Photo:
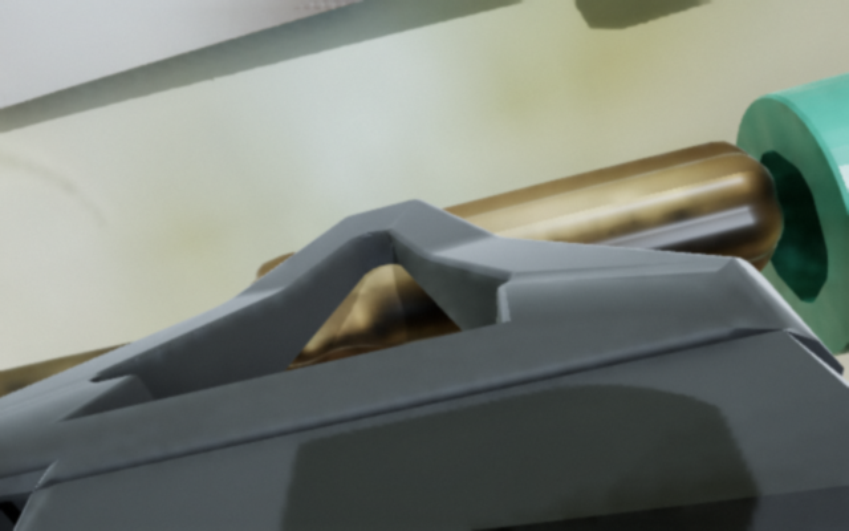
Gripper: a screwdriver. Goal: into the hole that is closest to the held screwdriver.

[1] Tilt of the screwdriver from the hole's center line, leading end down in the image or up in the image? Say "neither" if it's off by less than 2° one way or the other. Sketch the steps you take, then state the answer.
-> Leading end at [771, 200]
50 mm back along its center line: [462, 275]
If it were straight, that would be at [462, 276]
The difference has a component of 0.8 px up in the image
At about 5.96 px/mm, that's 0.8 / 5.96 = 0.1 mm
Its back end leans asin(0.1 / 50) = 0° that way
Answer: neither
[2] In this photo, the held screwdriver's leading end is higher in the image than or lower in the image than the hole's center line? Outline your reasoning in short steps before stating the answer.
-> Leading end at [771, 200], hole at [787, 226]
Gap along the axis ≈ 2.0 mm
Pushed straight in, it lands at [785, 196]
Its miss has a component of 29.4 px up in the image
Scale that way ≈ 6.36 px/mm
Offset = 29.4 / 6.36 = 4.6 mm
Answer: higher
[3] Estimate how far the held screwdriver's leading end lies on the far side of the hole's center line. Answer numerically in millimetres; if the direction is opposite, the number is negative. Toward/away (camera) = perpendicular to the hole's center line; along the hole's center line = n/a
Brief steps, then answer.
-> Leading end at [771, 200], hole at [787, 226]
Gap along the axis ≈ 2.0 mm
Pushed straight in, it lands at [785, 196]
Its miss has a component of 5.9 px closer to the camera
Scale that way ≈ 2.48 px/mm
Offset = 5.9 / 2.48 = 2.4 mm
Answer: -2.4
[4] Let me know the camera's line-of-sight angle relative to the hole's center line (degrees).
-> 70
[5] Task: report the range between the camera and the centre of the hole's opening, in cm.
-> 12.0 cm
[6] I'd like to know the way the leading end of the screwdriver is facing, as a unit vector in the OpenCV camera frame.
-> [0.96, -0.24, -0.15]
